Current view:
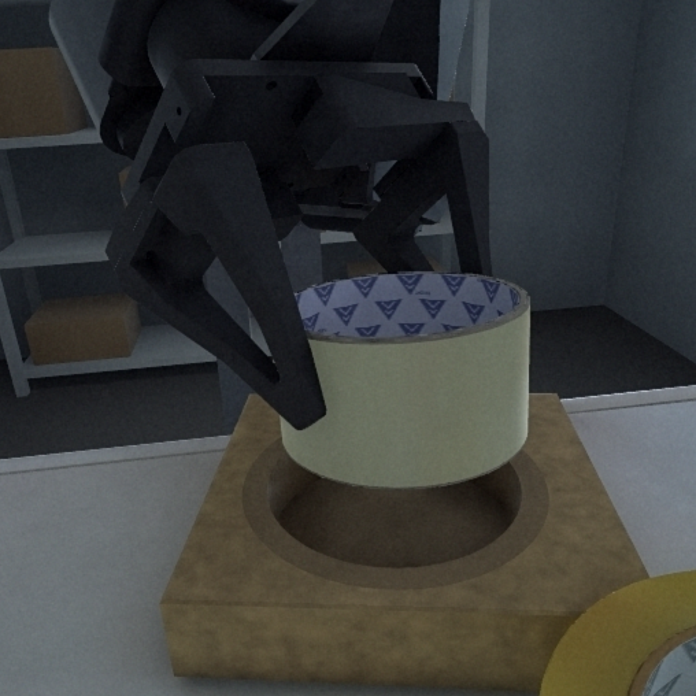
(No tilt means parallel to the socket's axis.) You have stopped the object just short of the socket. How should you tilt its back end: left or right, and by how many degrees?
Right, 2°
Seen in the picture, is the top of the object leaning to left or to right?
left
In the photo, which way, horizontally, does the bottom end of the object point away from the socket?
Right
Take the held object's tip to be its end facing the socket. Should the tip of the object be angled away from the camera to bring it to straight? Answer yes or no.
yes
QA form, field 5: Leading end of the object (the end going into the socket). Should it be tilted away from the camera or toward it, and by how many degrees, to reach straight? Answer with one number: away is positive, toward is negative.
4°
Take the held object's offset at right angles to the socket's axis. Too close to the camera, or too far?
Too far.
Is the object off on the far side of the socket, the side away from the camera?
Yes
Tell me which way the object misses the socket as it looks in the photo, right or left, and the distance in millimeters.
Right, 4 millimeters
